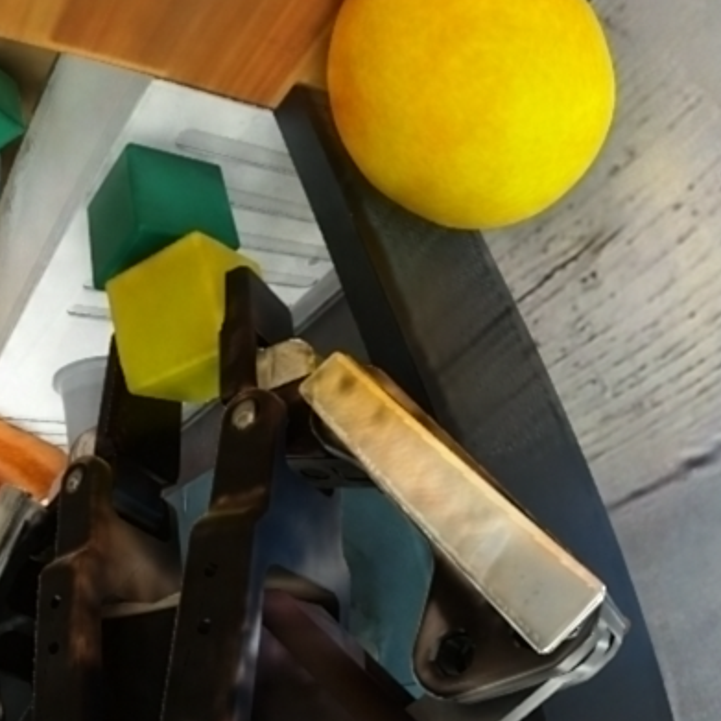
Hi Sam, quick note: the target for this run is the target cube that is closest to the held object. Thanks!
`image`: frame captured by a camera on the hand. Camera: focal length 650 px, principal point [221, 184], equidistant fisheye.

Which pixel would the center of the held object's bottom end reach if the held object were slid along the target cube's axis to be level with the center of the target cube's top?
[181, 262]

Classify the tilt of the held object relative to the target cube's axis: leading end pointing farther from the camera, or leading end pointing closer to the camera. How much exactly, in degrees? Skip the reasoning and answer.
Closer, 5 deg

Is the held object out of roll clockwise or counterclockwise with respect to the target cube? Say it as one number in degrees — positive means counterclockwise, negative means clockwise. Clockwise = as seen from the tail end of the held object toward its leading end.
-24

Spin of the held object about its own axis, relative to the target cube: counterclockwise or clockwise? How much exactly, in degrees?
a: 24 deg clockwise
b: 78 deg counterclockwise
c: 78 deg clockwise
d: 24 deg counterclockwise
a

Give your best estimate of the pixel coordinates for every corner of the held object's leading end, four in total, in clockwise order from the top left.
[101, 281], [196, 227], [260, 261], [173, 307]

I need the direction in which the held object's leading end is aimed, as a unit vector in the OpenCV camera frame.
[-0.25, -0.80, 0.54]

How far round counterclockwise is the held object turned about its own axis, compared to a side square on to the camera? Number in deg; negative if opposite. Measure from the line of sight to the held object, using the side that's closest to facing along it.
30

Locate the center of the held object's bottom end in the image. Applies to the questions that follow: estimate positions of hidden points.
[183, 271]

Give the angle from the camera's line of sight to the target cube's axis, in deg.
58 deg

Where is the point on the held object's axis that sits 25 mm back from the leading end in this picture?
[207, 363]

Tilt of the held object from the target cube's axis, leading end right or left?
Left

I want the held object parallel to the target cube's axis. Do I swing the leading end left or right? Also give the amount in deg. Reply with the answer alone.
Right, 3 deg

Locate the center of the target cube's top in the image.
[166, 271]

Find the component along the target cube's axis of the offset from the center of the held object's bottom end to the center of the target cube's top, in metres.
0.0029 m

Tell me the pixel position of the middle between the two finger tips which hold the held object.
[198, 315]

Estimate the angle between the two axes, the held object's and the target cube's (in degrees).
6 deg
